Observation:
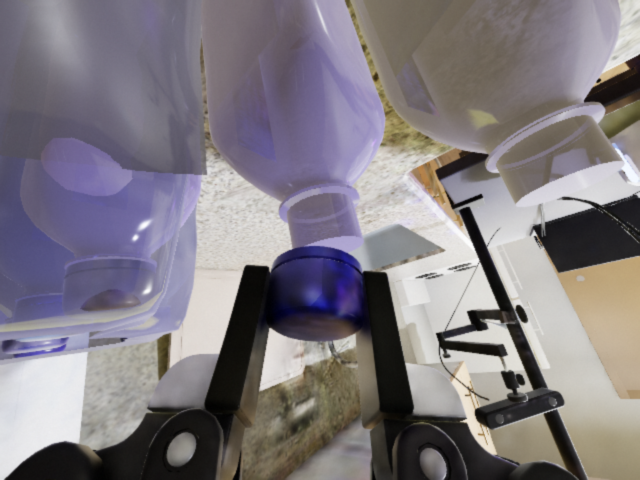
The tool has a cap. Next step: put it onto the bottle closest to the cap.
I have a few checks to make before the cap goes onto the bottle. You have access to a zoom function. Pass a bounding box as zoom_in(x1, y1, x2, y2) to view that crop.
zoom_in(240, 150, 450, 360)
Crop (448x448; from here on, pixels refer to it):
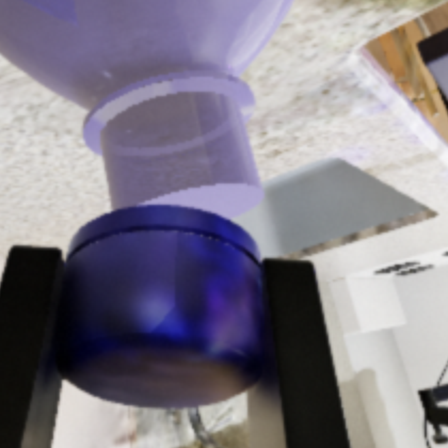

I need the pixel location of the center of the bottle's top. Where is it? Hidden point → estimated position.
[190, 213]

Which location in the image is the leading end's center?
[164, 261]

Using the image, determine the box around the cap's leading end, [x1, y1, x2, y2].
[67, 204, 260, 305]

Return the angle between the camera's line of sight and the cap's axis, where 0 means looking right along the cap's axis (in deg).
59.3 deg

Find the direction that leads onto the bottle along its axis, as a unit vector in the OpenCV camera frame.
[-0.19, -0.93, 0.32]

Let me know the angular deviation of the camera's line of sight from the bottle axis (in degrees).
74.1 deg

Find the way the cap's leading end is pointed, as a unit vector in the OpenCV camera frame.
[0.03, -0.78, 0.62]

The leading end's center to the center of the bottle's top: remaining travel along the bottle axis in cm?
0.8 cm

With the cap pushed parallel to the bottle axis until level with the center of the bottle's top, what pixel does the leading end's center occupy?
[154, 214]

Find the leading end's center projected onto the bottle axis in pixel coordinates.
[199, 258]

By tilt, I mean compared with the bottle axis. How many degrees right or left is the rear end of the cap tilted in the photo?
10.9° left.

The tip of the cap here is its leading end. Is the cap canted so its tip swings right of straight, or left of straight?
Right

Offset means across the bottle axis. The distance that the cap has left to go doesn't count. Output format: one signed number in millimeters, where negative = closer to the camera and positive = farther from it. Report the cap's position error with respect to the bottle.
-4

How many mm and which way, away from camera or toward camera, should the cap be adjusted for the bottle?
4 mm away from the camera.

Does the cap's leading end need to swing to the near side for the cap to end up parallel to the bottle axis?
yes

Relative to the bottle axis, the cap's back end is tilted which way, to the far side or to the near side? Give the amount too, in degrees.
near side, 20.4 deg

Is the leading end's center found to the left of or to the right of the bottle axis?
left

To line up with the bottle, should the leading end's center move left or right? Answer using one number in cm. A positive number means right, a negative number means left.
0.6

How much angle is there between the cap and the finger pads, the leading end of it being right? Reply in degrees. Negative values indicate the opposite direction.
-0.2
